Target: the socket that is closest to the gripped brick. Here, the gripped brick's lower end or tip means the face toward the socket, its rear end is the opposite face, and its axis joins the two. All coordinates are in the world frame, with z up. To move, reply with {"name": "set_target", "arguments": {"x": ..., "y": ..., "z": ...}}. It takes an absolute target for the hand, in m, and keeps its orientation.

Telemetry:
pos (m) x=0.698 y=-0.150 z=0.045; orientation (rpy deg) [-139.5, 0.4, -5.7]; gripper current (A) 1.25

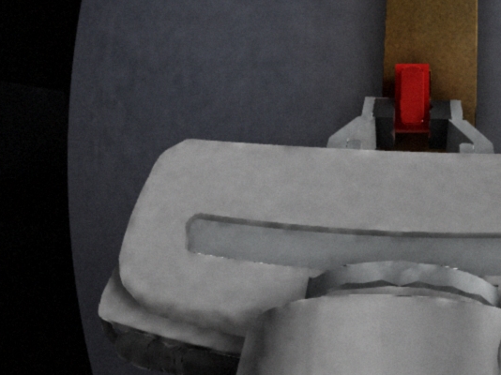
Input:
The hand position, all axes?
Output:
x=0.698 y=-0.150 z=0.045
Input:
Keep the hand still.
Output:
{"name": "set_target", "arguments": {"x": 0.698, "y": -0.150, "z": 0.045}}
